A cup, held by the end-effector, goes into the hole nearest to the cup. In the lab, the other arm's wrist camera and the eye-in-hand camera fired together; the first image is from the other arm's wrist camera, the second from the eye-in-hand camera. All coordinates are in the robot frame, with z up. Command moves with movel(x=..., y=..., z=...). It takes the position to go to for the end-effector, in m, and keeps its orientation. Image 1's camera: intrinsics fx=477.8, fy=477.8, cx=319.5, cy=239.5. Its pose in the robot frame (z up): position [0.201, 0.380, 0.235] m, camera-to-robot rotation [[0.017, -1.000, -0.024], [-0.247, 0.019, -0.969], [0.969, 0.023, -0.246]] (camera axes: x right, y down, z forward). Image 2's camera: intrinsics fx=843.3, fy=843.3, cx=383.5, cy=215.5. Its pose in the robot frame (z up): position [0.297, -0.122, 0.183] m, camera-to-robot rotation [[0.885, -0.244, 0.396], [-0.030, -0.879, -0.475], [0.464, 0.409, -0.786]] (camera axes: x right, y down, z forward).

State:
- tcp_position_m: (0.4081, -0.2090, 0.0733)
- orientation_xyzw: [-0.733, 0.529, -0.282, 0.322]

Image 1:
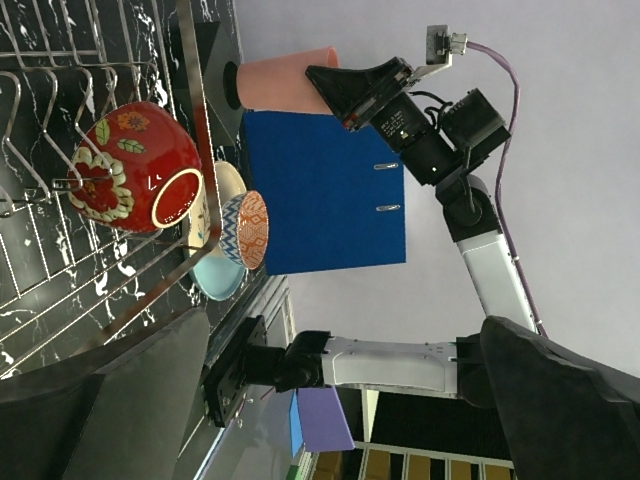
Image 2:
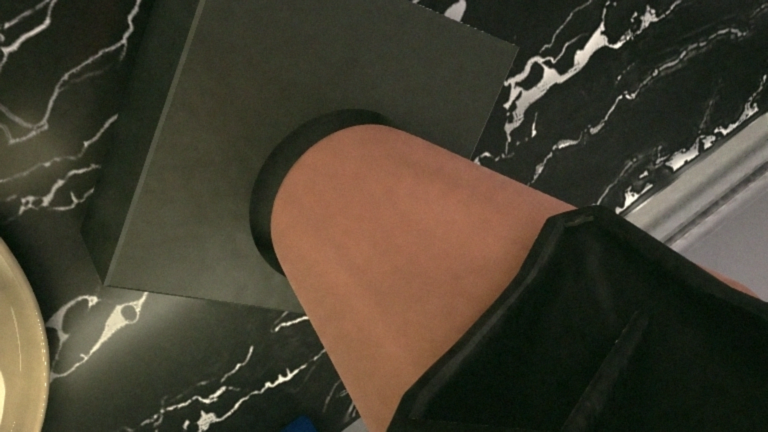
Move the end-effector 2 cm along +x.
movel(x=0.4281, y=-0.2090, z=0.0733)
